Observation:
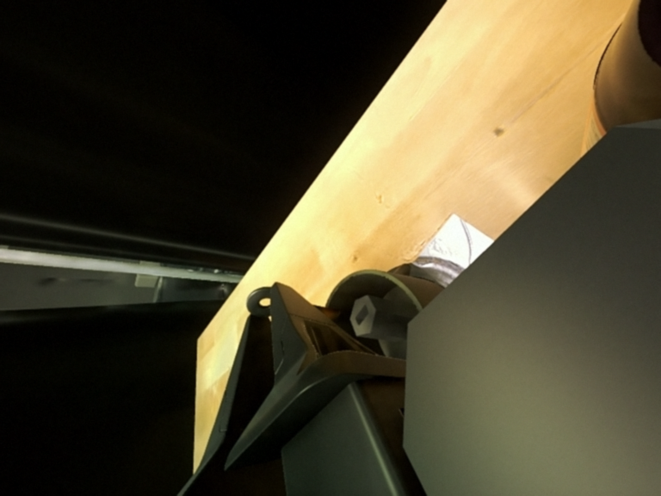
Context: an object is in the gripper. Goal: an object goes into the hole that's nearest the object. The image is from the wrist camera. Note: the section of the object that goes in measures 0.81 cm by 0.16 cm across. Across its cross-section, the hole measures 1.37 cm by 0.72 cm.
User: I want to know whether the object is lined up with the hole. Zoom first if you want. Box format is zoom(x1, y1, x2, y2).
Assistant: zoom(300, 280, 400, 380)
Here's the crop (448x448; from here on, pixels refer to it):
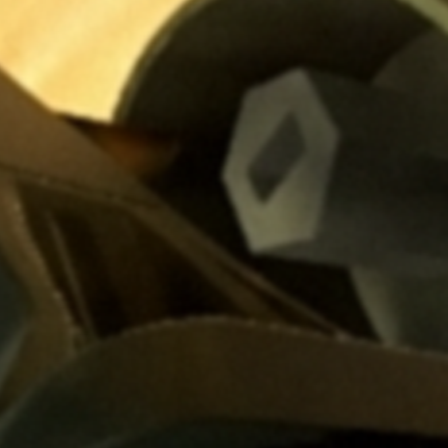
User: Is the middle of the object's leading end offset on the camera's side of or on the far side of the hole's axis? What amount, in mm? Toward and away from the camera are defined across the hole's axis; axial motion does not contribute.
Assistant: Camera's side, 0.8 mm
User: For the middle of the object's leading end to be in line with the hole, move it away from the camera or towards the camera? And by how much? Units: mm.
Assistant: Away, 0.8 mm
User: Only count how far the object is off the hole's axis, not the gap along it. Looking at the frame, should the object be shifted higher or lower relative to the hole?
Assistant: Higher
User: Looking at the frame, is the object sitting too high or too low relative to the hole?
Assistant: Too low
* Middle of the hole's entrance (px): [276, 158]
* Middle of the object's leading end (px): [171, 160]
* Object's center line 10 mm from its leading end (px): [109, 149]
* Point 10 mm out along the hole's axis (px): [221, 147]
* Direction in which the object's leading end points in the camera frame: [0.85, 0.29, 0.43]
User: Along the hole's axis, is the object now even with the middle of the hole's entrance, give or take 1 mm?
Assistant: No
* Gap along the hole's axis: 18.3 mm
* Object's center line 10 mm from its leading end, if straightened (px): [108, 149]
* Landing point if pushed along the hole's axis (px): [276, 180]
